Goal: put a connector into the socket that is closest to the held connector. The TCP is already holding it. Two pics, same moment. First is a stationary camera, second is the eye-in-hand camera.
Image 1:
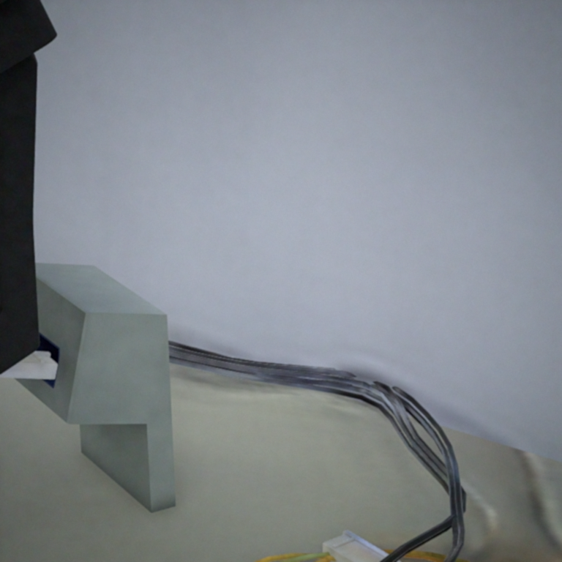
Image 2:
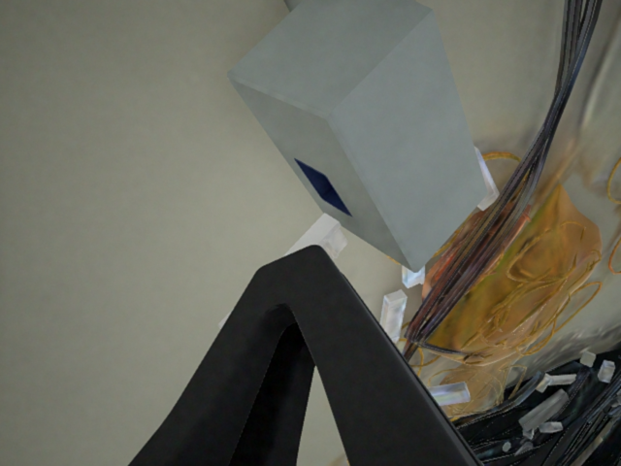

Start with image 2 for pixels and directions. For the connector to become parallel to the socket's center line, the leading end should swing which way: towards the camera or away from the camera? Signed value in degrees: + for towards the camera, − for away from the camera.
1
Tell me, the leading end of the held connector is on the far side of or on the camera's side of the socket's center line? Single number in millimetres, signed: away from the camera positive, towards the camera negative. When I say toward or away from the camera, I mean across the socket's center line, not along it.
5.3
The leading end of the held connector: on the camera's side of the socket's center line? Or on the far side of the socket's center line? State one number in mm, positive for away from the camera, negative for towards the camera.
5.3
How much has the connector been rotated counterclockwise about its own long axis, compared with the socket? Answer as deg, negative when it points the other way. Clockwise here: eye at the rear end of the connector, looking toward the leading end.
0
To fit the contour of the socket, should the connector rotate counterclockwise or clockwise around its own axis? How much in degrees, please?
0°
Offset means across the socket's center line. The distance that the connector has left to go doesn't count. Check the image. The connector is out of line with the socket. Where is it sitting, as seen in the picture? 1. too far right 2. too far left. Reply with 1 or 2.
1
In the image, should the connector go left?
Yes
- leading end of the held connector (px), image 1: (53, 365)
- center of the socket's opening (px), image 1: (46, 360)
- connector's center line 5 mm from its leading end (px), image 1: (34, 364)
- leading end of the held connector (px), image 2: (338, 227)
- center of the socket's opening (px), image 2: (323, 188)
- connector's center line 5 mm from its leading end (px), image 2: (322, 244)
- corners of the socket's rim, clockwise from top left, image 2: (295, 159), (325, 176), (351, 216), (322, 198)
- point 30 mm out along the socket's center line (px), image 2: (216, 300)
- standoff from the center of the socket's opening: 2.6 mm
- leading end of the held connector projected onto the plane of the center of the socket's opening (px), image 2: (346, 218)
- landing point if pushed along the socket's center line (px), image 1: (62, 365)
